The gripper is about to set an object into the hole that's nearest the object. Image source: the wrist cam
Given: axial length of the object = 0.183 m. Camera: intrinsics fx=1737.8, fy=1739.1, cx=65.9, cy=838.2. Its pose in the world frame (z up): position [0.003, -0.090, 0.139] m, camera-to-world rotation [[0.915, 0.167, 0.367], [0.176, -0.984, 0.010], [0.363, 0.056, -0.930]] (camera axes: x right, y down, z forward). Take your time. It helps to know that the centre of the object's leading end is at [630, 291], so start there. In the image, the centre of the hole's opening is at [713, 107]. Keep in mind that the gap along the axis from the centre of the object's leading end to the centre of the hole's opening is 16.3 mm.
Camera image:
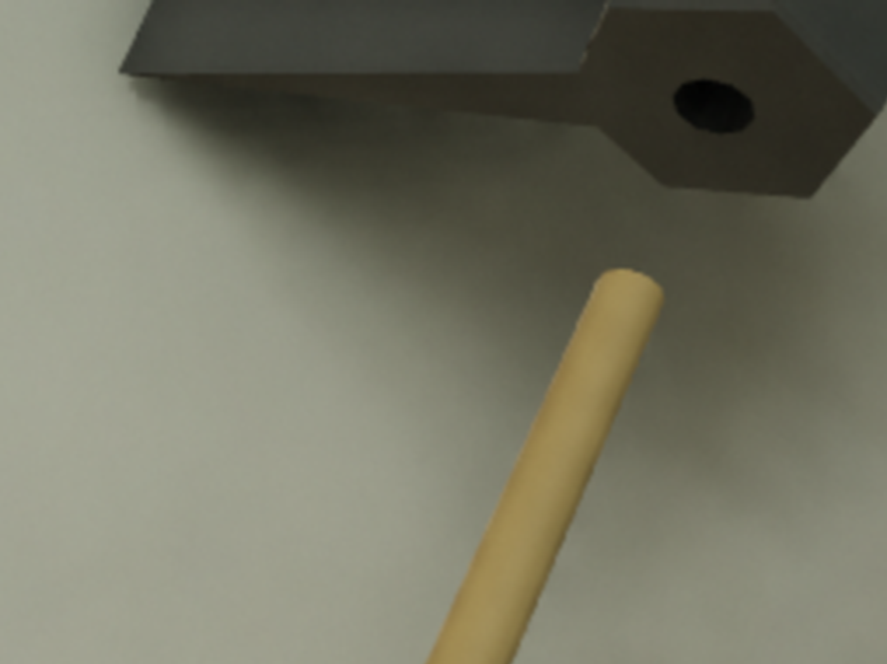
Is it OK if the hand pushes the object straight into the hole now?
No. Swing the object's rear end 5.2° away from the camera, pivoting on its leading end. Move the object 3.9 mm away from the camera. Then slide it straight in.

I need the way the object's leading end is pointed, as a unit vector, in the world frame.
[0.31, 0.95, -0.08]

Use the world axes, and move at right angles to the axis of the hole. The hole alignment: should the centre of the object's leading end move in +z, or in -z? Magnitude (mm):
-z, 3.3 mm

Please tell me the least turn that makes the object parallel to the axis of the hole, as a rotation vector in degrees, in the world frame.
[4, -1, 2]

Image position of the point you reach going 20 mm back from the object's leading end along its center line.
[512, 562]

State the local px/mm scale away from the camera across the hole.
9.6

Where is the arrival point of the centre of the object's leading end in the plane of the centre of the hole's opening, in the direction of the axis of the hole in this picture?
[727, 71]

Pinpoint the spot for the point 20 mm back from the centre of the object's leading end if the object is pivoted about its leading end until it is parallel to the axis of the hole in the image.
[506, 572]

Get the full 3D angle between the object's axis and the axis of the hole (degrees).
5.2°
